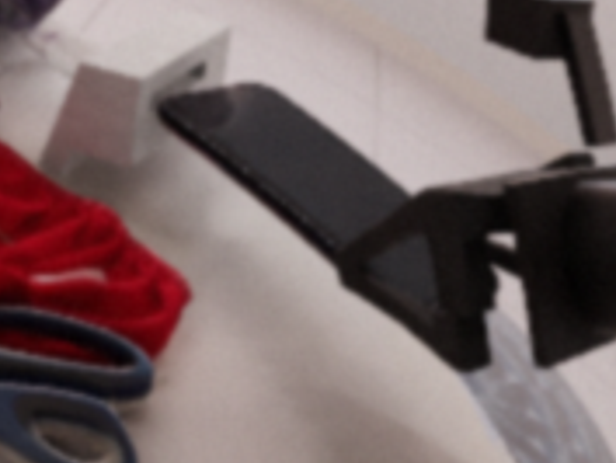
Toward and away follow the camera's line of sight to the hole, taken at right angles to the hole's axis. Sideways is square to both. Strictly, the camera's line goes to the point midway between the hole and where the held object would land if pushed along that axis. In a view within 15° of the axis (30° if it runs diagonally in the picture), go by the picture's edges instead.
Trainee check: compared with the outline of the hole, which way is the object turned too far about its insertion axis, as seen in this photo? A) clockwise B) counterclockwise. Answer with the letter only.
B

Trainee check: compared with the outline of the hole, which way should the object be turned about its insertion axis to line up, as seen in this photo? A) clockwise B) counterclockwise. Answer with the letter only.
A

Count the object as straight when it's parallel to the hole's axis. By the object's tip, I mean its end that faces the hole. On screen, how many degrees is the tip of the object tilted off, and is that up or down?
16.5°, up

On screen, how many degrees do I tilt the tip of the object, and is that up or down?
16.5°, down

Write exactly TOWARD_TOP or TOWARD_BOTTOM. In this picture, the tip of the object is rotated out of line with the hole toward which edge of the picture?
TOWARD_TOP

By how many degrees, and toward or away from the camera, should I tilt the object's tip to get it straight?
19.9 degrees, toward the camera.

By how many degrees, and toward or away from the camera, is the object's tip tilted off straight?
19.9 degrees, away from the camera.

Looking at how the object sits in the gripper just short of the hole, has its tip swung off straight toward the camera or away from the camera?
Its tip has swung 19.9° away from the camera.
